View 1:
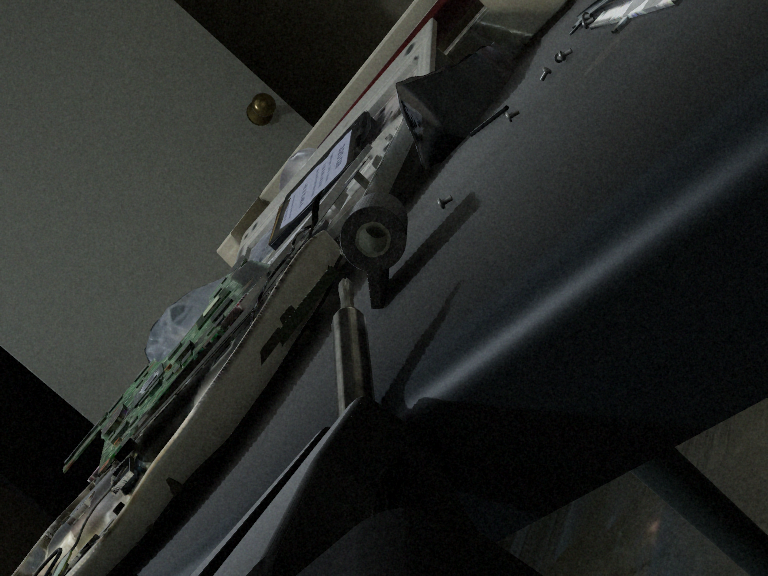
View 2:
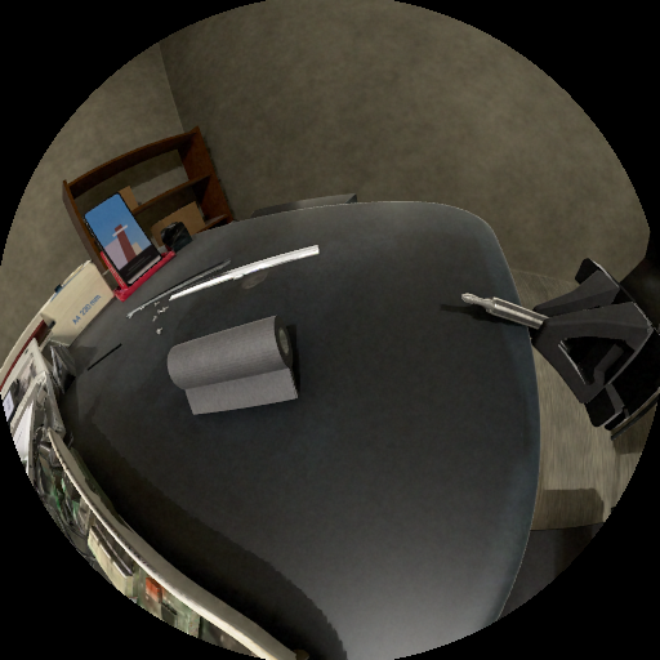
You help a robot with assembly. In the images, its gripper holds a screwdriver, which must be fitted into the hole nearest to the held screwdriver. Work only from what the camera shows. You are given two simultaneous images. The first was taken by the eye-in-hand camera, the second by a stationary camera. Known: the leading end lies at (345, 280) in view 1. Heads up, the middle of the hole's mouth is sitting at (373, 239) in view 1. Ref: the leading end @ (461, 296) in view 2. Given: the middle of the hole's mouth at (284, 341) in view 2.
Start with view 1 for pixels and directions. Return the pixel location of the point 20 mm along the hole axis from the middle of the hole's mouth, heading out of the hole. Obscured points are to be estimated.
(369, 249)
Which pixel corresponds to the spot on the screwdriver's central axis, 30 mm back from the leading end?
(352, 369)
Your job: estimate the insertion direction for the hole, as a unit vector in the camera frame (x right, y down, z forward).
[0.03, -0.19, 0.98]
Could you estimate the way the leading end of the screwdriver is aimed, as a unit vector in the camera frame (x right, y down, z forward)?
[-0.08, -0.57, 0.82]
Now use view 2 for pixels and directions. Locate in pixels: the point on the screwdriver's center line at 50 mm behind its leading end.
(541, 323)
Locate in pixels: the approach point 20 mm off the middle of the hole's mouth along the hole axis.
(339, 327)
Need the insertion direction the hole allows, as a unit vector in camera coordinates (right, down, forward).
[-0.97, 0.24, 0.06]
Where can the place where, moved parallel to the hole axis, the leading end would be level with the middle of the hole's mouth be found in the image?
(281, 341)
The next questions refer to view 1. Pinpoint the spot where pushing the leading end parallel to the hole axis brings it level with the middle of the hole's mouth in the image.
(362, 239)
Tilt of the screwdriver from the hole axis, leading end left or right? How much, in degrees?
Left, 6°
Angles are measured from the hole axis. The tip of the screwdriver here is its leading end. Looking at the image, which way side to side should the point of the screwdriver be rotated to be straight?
Right
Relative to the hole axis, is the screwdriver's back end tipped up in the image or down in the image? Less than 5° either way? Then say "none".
Down
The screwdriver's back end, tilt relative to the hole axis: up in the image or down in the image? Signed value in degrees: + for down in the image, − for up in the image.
24
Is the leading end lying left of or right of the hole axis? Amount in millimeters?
Left, 3.1 mm
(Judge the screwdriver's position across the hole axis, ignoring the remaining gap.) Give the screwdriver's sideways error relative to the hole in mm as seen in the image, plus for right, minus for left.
-3.1 mm
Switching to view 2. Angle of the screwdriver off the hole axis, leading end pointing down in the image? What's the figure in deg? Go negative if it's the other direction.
-24
